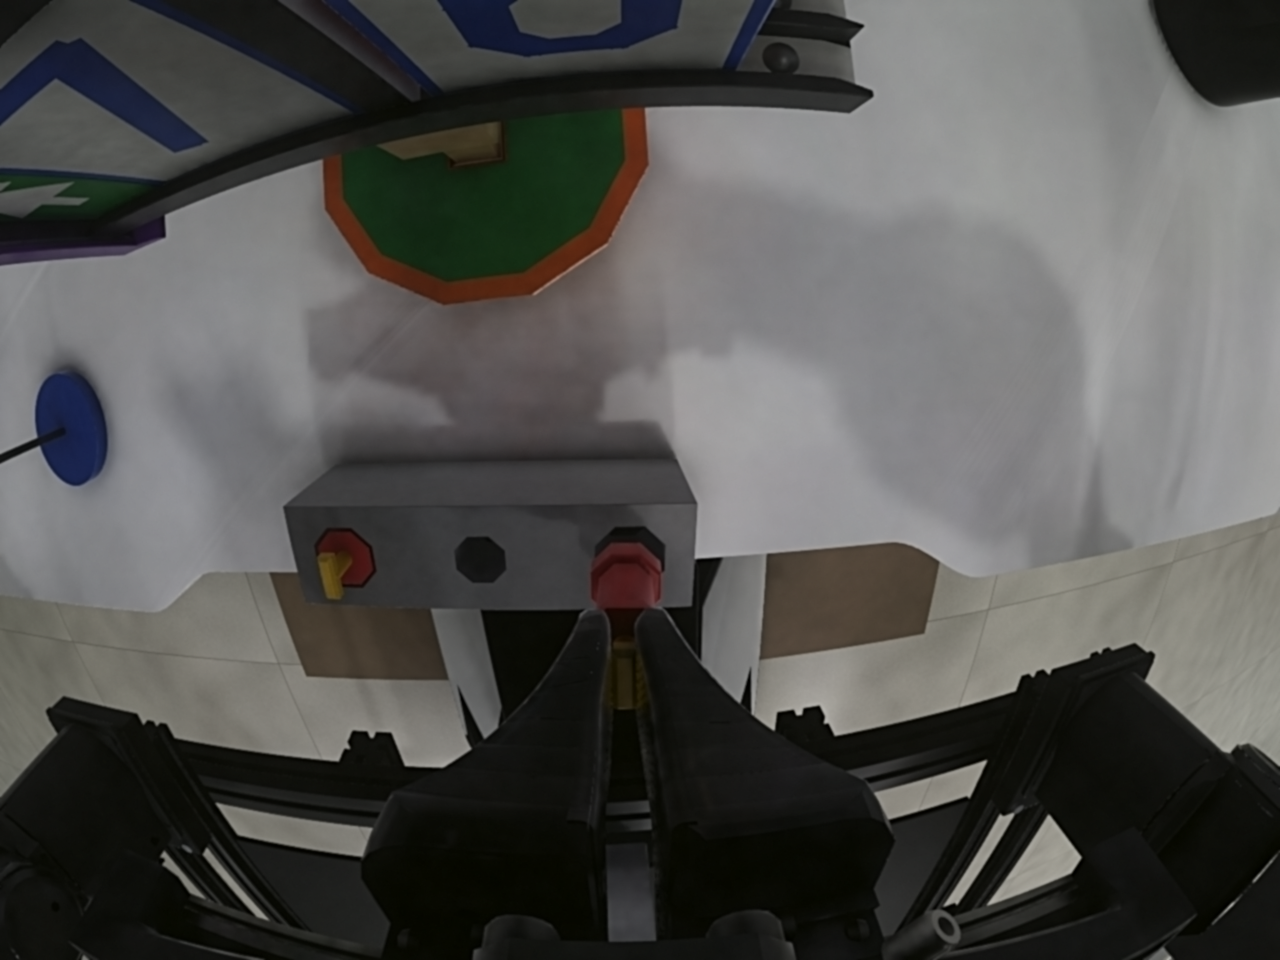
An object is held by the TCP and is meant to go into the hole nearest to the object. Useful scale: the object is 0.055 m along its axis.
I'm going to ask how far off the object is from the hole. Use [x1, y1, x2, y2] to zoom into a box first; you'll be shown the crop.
[430, 440, 780, 790]
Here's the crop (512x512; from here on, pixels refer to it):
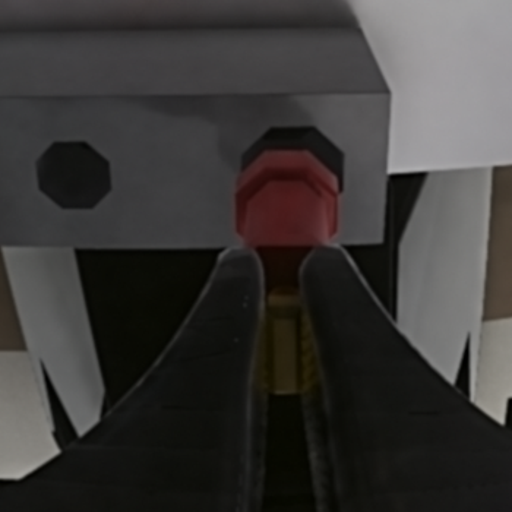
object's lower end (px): [286, 194]
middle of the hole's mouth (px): [292, 173]
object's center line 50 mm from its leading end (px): [285, 337]
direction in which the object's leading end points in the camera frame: [-0.02, -0.25, 0.97]
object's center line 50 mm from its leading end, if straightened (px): [306, 361]
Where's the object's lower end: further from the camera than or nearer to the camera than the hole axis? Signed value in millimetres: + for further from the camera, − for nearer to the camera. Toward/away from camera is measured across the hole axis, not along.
-2.2
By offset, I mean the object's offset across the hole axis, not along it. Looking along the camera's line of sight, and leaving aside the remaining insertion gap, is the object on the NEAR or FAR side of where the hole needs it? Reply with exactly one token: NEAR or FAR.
NEAR
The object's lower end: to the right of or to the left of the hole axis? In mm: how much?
left, 1.7 mm
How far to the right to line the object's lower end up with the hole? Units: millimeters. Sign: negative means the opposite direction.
+1.7
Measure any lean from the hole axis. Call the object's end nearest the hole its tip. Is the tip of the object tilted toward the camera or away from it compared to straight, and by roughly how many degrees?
Away from the camera, 5°
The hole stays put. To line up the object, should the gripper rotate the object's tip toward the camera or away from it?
Rotate the tip 5° toward the camera.
